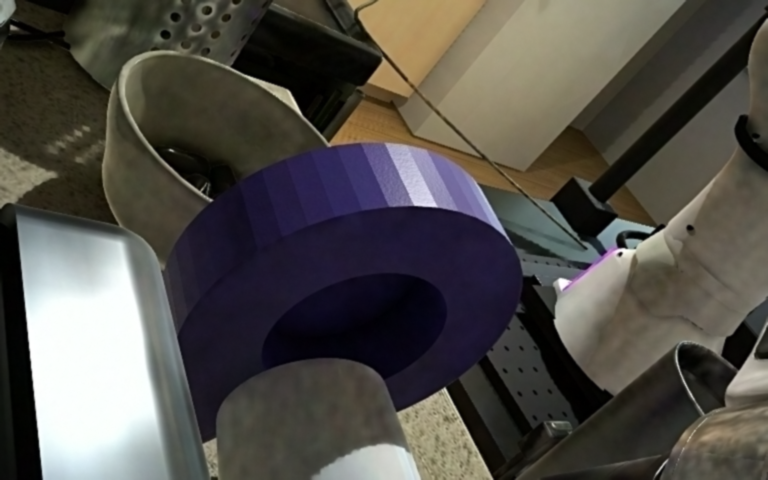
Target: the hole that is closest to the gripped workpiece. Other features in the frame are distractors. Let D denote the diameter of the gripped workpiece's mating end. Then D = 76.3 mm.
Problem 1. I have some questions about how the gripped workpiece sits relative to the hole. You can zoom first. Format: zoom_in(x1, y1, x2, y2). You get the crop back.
zoom_in(60, 10, 530, 480)
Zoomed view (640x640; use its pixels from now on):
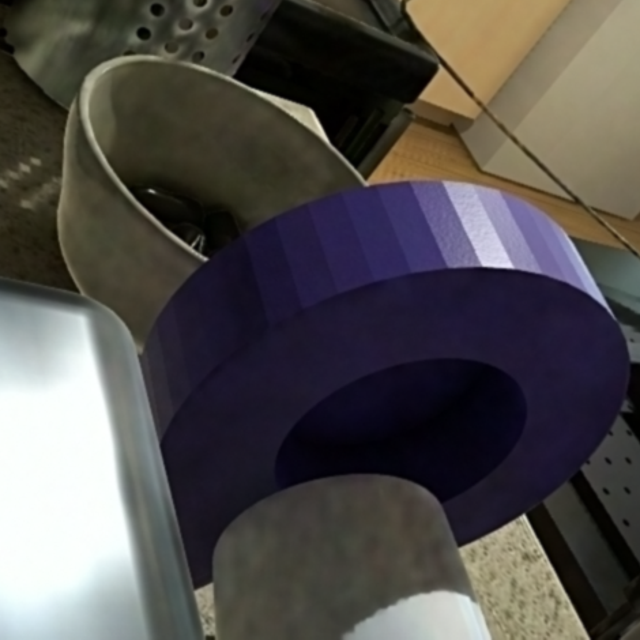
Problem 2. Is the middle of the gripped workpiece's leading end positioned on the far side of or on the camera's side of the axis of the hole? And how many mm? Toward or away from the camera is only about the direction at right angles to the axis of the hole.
18.4 mm to the far side
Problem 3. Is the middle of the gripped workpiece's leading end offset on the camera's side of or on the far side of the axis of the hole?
far side
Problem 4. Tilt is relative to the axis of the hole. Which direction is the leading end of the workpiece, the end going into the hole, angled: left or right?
right
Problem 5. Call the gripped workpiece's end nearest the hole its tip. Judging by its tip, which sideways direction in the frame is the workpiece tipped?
Right
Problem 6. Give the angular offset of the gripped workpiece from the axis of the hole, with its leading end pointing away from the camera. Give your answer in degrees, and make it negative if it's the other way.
-2
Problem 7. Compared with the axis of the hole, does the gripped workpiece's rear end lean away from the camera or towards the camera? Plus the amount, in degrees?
2 degrees away
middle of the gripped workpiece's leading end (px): (328,532)
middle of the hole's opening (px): (404,446)
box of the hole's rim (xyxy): [274, 358, 526, 523]
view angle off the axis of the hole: 56 degrees
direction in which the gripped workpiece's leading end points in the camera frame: [-0.24, -0.76, 0.61]
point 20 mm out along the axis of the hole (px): (423,500)
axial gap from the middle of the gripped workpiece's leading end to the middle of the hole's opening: 9.0 mm
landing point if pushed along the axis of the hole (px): (322,508)
